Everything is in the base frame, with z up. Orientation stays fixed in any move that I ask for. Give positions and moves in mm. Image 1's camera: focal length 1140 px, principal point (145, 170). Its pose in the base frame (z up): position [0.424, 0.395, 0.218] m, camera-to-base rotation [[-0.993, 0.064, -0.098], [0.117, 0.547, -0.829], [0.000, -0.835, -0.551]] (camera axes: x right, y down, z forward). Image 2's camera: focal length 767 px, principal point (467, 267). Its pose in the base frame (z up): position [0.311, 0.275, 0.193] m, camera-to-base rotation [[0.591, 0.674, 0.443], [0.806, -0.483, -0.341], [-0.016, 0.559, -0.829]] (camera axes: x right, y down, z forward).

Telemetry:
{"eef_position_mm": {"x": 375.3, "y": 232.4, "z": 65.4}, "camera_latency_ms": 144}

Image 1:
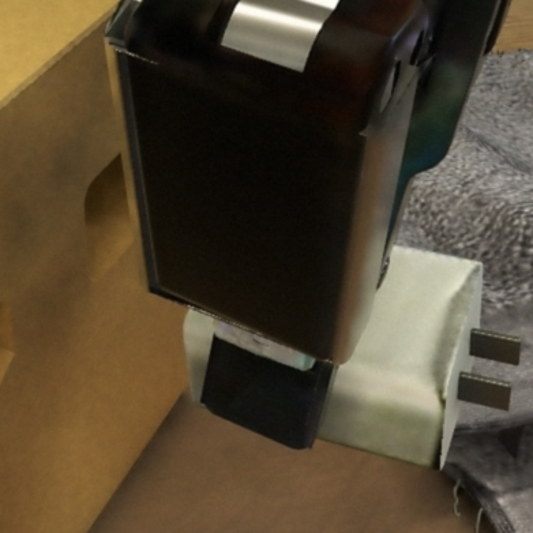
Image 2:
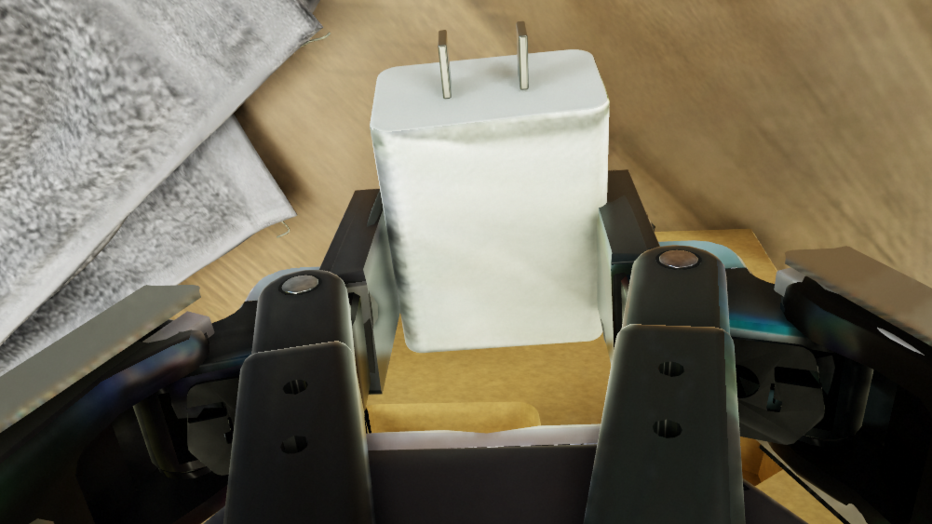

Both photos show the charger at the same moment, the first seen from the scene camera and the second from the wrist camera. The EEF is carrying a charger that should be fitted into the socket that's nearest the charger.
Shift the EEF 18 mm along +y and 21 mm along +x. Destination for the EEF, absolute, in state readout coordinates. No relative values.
{"x": 396.3, "y": 250.4, "z": 65.4}
